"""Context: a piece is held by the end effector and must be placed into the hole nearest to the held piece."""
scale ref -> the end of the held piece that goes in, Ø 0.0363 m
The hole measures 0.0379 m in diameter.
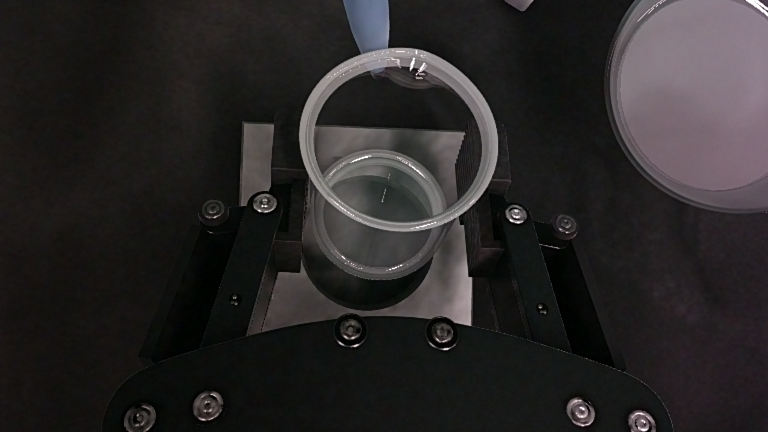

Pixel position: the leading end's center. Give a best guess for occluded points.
[378, 215]
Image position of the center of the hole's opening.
[367, 242]
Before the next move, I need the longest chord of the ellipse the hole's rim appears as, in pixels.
136 px
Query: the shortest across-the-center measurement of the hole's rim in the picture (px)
134 px
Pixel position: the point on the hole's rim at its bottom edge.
[367, 310]
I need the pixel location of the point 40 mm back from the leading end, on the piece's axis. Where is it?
[396, 151]
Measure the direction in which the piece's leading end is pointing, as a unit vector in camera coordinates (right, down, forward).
[-0.10, 0.33, 0.94]
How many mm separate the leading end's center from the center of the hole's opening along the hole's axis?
Hard to tell when looking along the axis: roughly 0 to 17 mm. A side view would settle it.
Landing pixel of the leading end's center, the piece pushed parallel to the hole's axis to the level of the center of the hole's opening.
[376, 216]
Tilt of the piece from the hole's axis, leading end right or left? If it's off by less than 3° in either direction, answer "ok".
ok
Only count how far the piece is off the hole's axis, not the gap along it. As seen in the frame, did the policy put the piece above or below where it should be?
Above
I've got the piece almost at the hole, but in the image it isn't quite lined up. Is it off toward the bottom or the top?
top
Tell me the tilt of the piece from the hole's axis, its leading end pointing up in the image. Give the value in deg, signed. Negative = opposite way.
-17
